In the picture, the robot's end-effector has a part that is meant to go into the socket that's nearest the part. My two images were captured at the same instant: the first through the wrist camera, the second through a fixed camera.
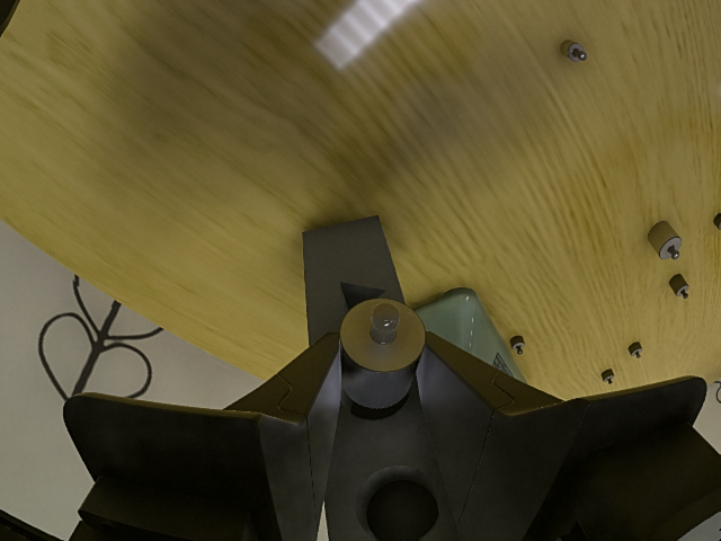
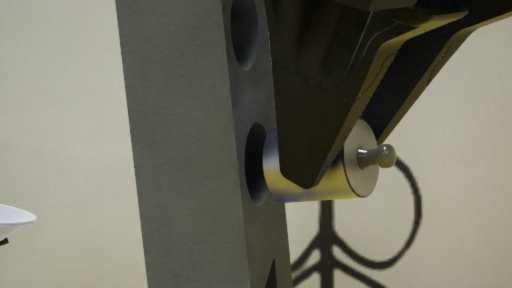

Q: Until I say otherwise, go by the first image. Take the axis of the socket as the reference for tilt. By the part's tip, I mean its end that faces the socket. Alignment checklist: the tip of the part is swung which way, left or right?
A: left
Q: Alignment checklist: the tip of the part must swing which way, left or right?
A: right
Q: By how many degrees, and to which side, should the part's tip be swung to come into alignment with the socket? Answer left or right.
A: 9.9 degrees, right
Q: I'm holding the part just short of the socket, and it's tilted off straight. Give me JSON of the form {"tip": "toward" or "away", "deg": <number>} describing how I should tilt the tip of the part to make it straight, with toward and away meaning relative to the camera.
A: {"tip": "toward", "deg": 6.3}
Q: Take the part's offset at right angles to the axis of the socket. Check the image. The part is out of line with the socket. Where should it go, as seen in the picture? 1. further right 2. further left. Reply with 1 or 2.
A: 2
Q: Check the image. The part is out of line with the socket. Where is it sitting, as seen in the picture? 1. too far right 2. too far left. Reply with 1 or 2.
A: 1
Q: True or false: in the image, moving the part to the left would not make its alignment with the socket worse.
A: True
